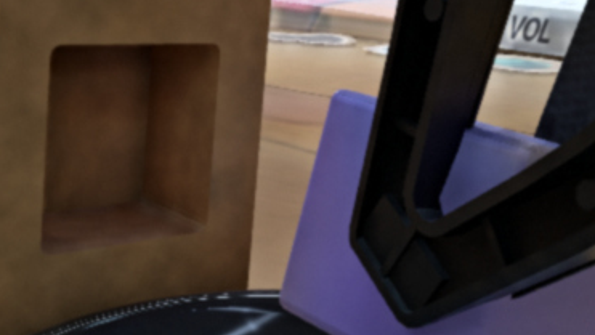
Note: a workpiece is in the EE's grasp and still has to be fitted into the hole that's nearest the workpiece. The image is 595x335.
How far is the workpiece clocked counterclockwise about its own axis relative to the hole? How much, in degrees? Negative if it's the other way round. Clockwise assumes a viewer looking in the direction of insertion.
-11.7
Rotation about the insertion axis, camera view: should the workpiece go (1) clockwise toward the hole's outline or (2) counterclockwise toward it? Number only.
2
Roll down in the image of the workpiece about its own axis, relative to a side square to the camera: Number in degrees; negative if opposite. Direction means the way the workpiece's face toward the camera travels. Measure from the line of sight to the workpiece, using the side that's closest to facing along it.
9.7
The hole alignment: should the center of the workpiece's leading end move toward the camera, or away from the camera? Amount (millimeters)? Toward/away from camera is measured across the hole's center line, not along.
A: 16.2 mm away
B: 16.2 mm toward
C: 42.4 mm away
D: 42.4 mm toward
B
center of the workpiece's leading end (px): [373, 205]
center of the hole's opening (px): [134, 145]
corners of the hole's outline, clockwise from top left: [50, 44], [220, 43], [206, 231], [40, 257]
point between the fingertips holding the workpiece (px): [469, 255]
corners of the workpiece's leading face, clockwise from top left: [329, 85], [463, 116], [412, 309], [271, 305]
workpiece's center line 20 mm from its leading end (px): [490, 252]
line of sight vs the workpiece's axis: 48.1°
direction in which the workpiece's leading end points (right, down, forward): [-0.65, -0.19, 0.73]
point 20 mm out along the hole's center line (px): [215, 177]
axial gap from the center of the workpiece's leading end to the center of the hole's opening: 33.1 mm
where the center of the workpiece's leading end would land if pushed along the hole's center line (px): [224, 151]
